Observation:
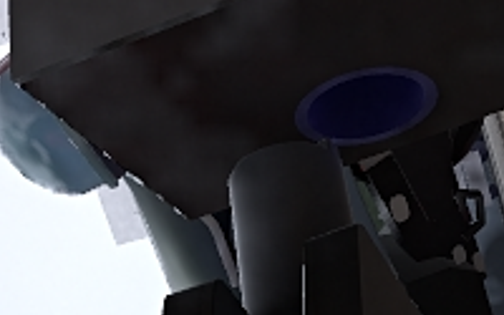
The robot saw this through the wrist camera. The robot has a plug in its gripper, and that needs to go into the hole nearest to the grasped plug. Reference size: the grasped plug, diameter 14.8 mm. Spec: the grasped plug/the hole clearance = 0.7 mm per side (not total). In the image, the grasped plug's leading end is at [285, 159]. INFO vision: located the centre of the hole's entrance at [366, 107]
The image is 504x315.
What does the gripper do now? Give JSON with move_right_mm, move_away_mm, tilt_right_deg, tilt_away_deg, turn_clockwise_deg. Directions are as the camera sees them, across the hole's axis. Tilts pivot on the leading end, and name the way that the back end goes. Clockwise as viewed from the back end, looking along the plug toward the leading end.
{"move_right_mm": 11.8, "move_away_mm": 4.1, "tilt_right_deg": 1, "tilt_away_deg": 0, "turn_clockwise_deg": 0}
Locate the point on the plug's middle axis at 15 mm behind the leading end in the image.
[302, 268]
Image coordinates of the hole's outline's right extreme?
[426, 95]
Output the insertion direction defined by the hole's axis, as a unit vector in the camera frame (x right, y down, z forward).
[-0.20, -0.78, 0.60]
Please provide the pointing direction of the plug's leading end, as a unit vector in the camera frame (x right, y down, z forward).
[-0.18, -0.78, 0.60]
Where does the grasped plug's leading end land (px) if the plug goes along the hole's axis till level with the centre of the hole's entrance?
[276, 110]
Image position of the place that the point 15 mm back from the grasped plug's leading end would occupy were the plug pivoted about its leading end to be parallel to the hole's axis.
[303, 268]
